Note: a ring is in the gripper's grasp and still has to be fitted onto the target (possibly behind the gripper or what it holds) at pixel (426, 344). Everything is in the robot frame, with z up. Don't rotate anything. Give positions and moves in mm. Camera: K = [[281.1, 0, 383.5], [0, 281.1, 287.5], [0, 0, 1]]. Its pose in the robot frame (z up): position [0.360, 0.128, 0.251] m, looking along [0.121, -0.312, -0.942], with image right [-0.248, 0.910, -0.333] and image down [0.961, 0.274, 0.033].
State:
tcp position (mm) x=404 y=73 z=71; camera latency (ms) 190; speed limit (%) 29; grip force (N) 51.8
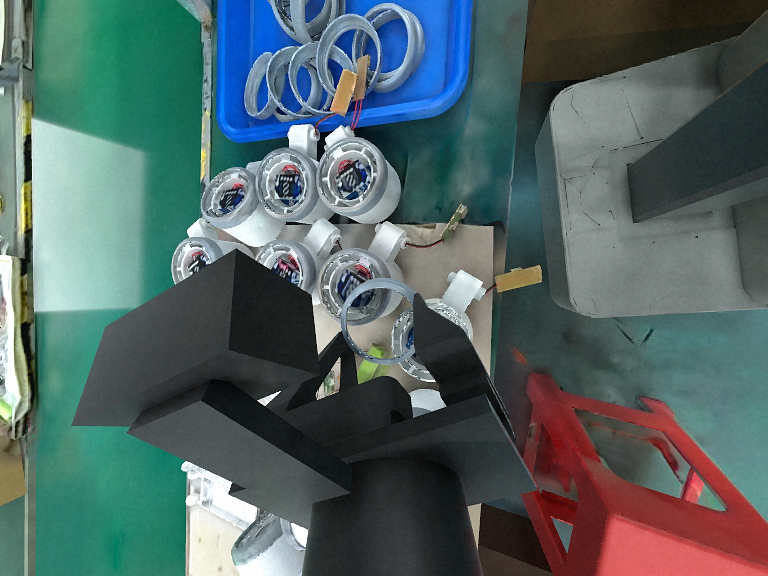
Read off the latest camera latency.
190 ms
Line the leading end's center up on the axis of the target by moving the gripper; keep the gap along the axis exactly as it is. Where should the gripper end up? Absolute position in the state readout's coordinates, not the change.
x=413 y=105 z=71
